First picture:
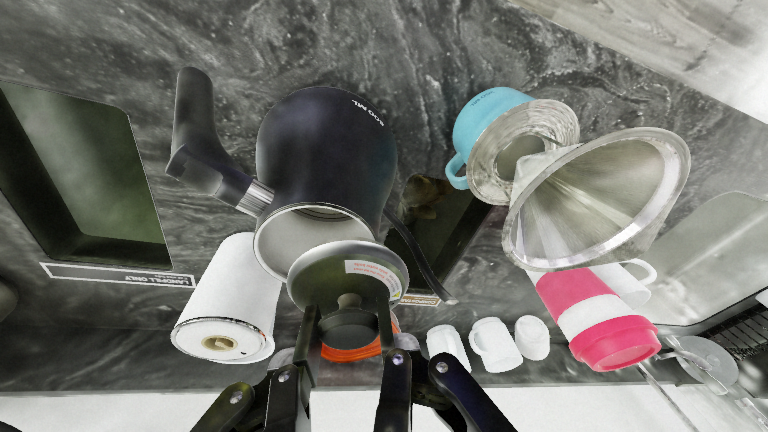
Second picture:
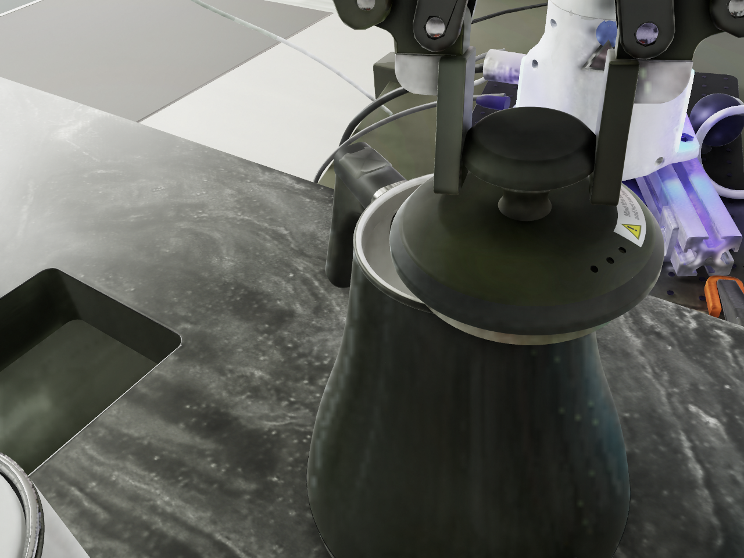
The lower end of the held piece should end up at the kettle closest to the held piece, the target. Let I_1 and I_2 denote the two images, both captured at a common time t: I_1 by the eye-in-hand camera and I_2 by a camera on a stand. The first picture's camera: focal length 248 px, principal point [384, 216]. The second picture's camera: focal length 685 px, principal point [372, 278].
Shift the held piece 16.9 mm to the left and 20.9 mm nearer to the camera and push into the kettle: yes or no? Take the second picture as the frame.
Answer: No. That move goes the wrong way. Move the held piece 16.9 mm to the left and 20.9 mm further from the camera. Then push it straight in.
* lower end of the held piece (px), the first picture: [349, 271]
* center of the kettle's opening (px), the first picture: [317, 253]
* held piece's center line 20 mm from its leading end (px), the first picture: [349, 295]
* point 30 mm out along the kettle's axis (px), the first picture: [312, 291]
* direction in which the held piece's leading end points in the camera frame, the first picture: [-0.10, -0.62, 0.78]
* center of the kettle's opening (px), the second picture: [469, 231]
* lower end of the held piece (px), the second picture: [519, 266]
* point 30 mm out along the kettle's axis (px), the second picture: [471, 155]
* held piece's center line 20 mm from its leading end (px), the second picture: [523, 215]
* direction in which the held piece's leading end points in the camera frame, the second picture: [0.08, 0.75, 0.66]
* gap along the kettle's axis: 2.8 mm
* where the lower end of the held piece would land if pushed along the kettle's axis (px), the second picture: [519, 273]
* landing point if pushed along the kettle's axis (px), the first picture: [349, 268]
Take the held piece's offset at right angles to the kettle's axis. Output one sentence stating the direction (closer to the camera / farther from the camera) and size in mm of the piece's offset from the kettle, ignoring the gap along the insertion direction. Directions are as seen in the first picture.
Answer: The piece is 14.7 mm farther from the camera.
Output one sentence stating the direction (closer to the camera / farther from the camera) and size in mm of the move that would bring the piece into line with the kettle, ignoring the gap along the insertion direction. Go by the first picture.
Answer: Move it 14.7 mm closer to the camera.
